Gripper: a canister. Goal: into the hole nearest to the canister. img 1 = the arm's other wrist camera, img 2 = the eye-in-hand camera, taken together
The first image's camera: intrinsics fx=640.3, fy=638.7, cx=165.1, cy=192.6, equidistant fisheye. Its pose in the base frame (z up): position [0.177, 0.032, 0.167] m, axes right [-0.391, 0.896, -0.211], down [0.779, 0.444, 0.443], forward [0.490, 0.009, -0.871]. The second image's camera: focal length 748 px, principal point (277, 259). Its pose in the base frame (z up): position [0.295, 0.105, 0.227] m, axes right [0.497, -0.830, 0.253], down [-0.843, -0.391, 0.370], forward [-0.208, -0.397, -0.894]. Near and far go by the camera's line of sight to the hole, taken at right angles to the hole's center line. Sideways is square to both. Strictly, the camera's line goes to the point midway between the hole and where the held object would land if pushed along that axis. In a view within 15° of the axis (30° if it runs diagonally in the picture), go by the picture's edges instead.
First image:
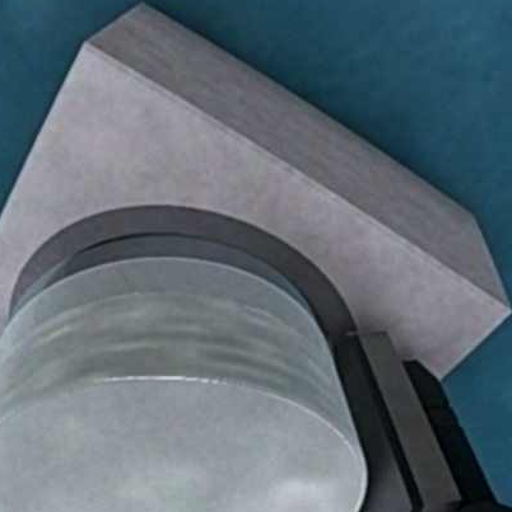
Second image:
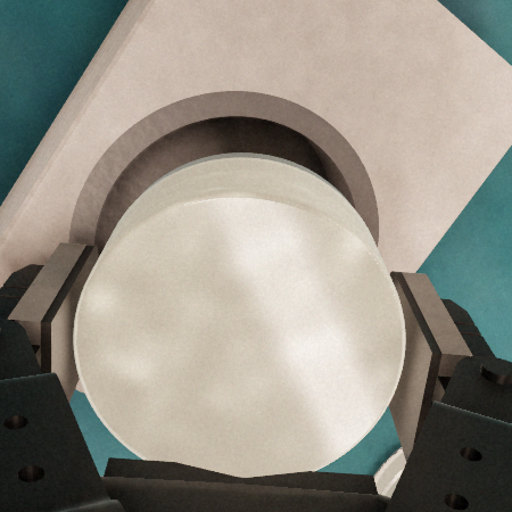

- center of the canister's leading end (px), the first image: (161, 373)
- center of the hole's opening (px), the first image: (177, 365)
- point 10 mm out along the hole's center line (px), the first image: (166, 402)
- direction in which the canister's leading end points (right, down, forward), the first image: [-0.01, -0.45, 0.89]
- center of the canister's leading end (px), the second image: (242, 283)
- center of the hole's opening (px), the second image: (231, 249)
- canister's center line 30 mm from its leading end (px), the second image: (240, 351)
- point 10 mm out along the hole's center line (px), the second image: (241, 267)
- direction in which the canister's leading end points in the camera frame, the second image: [-0.03, -0.36, 0.93]
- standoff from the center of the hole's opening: 8 mm
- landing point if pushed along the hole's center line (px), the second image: (235, 270)
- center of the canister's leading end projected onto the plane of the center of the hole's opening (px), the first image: (170, 345)
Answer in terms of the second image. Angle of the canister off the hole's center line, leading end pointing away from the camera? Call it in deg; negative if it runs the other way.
7.0
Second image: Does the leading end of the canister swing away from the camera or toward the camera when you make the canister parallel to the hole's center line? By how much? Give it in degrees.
toward, 7.0°
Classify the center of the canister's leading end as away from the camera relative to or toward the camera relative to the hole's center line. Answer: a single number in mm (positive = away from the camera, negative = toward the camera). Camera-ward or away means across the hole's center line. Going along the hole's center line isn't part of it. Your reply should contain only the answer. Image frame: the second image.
5
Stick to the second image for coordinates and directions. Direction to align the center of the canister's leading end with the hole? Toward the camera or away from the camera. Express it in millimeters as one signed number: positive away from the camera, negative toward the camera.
-5
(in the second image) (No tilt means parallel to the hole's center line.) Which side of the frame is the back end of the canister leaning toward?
Left
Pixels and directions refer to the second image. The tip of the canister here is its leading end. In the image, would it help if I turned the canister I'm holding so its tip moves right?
No
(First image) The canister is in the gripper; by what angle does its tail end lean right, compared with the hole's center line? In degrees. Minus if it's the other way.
12.7
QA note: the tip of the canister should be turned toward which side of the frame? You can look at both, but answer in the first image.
Right
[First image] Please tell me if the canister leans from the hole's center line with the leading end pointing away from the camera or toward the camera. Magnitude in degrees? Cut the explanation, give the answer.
away, 2.9°
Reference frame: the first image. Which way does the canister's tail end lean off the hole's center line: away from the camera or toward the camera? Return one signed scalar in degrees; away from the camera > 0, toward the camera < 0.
-2.9
